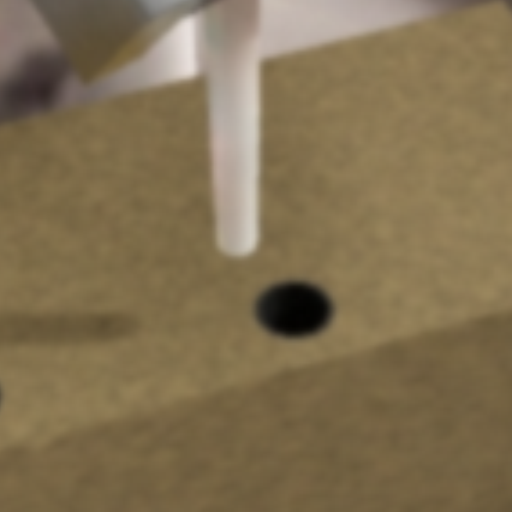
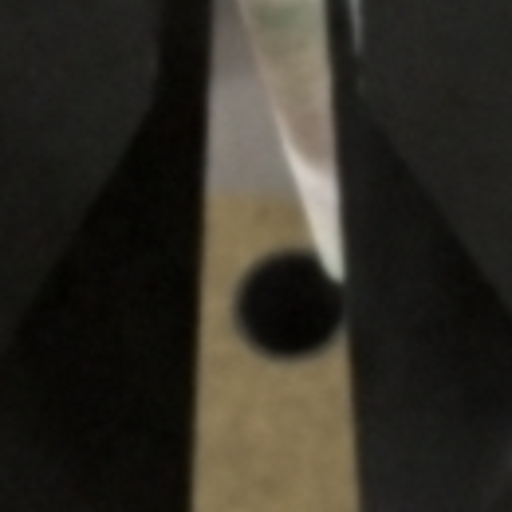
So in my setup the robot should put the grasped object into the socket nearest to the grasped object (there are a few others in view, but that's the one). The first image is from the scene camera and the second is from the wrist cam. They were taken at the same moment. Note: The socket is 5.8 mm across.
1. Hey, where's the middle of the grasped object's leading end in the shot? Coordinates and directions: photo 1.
(237,242)
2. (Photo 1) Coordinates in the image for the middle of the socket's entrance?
(294,309)
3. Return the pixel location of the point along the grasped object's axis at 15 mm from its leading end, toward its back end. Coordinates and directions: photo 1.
(231,108)
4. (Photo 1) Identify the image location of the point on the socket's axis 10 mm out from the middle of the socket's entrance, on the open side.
(291,226)
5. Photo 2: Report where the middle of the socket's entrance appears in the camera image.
(292,305)
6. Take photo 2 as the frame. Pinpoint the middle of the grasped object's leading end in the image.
(353,256)
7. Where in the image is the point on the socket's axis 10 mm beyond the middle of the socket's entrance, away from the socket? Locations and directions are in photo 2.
(268,232)
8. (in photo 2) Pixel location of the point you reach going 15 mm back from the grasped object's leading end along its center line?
(321,122)
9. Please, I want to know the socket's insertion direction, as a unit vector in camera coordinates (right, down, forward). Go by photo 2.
[0.11, 0.55, 0.83]
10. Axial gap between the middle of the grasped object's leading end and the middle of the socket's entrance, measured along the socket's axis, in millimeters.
9.4 mm
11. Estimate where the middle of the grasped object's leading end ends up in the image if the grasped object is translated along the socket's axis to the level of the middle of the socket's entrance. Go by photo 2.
(372,323)
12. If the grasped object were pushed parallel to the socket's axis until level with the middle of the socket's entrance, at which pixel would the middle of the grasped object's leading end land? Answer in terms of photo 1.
(241,319)
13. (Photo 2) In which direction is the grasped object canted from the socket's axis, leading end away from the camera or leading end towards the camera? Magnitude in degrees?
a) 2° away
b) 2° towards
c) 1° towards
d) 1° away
b
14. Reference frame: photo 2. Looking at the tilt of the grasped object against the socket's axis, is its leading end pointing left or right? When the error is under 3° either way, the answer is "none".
none
